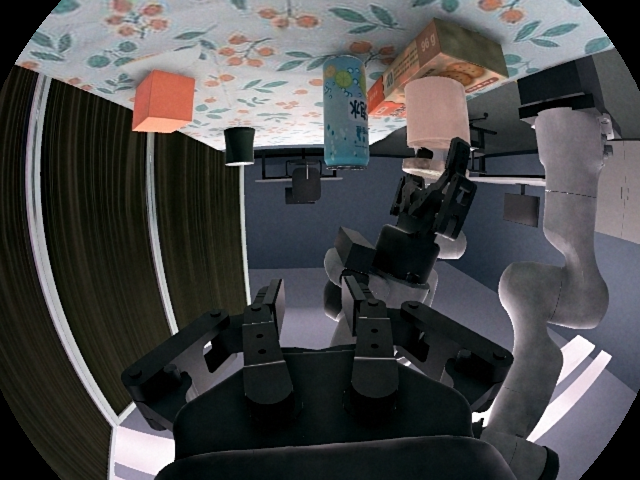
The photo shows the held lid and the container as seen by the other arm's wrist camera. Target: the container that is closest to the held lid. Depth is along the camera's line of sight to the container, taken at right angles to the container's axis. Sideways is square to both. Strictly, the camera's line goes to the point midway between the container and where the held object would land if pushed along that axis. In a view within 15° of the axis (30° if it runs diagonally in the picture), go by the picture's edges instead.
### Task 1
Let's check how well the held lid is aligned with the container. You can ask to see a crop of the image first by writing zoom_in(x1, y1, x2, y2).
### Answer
zoom_in(350, 100, 460, 210)
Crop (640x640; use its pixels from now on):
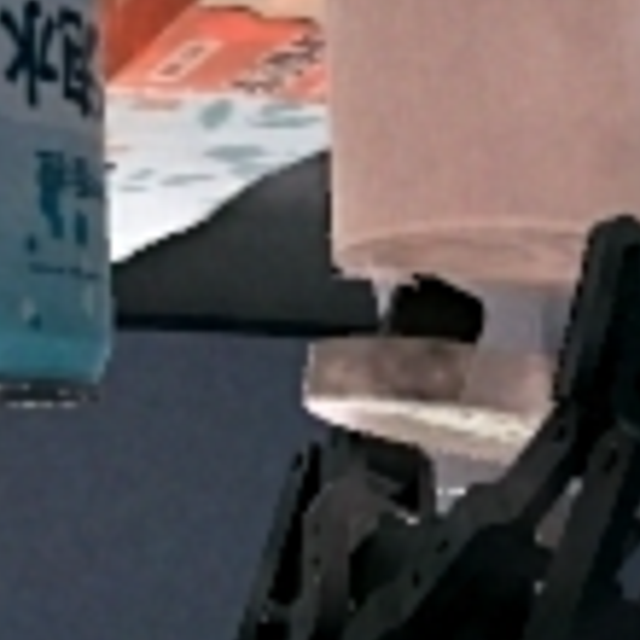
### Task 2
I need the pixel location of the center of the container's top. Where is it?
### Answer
(516,253)
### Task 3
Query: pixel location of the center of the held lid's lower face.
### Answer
(502,384)
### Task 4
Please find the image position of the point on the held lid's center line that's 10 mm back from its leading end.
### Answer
(496,431)
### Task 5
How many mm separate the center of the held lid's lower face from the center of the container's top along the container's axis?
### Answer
28 mm
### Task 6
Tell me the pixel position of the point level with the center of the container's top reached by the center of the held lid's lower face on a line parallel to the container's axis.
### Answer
(498,251)
